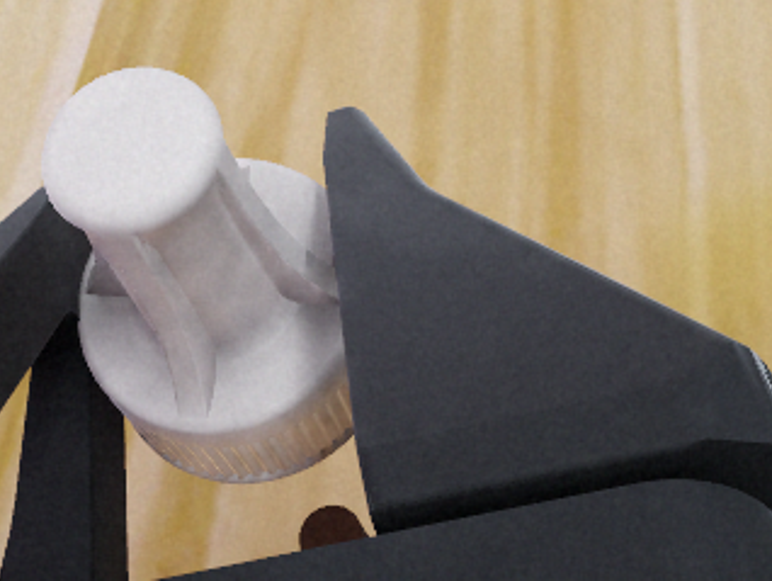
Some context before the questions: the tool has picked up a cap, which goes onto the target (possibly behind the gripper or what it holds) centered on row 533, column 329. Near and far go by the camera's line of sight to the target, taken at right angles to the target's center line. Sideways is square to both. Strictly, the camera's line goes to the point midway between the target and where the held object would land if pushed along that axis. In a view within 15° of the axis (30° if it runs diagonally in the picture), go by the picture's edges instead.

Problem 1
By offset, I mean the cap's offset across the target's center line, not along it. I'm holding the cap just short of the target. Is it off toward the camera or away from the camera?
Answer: It's off away from the camera.

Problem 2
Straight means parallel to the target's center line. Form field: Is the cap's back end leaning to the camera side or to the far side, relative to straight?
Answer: The back end leans 11° to the camera side.
